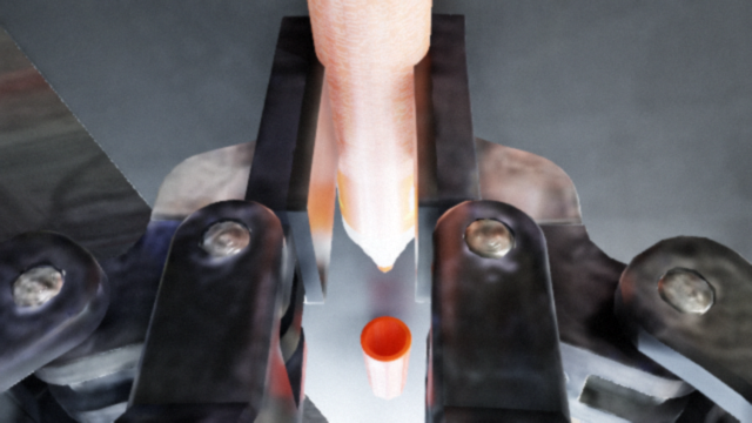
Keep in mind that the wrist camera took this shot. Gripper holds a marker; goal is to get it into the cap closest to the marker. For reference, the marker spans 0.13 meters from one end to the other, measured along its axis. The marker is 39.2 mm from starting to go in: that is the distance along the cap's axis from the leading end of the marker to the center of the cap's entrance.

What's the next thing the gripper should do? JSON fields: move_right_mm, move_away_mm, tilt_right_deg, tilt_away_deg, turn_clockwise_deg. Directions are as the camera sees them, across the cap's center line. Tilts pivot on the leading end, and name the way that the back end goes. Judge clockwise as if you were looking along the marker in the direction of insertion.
{"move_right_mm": -0.4, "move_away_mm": 4.6, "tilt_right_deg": 1, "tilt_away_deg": 10, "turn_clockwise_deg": 0}
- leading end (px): x=385, y=269
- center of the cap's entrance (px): x=385, y=338
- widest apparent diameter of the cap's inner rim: 41 px
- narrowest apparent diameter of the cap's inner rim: 35 px
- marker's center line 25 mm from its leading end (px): x=382, y=216
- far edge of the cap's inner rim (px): x=385, y=320
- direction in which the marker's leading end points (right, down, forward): [0.04, 0.50, 0.87]
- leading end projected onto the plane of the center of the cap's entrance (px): x=387, y=352
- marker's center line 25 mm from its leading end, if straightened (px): x=383, y=198
